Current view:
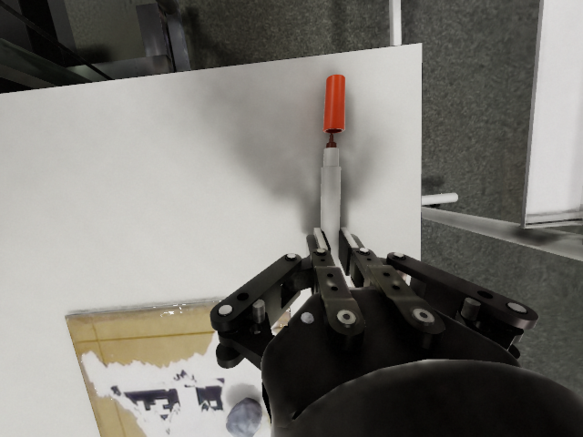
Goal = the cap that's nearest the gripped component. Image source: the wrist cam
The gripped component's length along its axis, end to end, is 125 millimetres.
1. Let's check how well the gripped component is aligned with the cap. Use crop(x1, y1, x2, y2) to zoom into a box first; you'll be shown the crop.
crop(280, 90, 380, 190)
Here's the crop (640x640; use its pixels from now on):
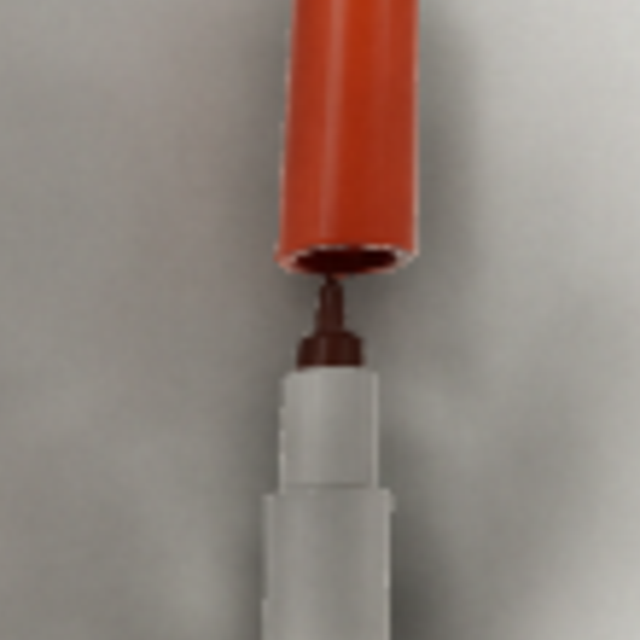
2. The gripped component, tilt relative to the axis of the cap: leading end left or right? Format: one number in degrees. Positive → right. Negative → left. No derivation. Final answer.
-1
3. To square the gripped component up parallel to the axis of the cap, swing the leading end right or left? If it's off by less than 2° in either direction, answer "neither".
neither
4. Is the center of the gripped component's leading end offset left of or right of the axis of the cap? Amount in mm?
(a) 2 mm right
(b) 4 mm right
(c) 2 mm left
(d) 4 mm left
c
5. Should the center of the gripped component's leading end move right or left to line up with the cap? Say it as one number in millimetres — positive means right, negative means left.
+2
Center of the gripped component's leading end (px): (331, 271)
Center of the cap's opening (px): (345, 261)
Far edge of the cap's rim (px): (344, 273)
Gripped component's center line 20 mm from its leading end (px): (328, 442)
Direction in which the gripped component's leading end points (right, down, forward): [-0.01, -0.99, -0.12]
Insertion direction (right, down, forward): [0.00, -0.99, -0.17]
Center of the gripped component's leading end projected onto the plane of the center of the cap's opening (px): (331, 261)
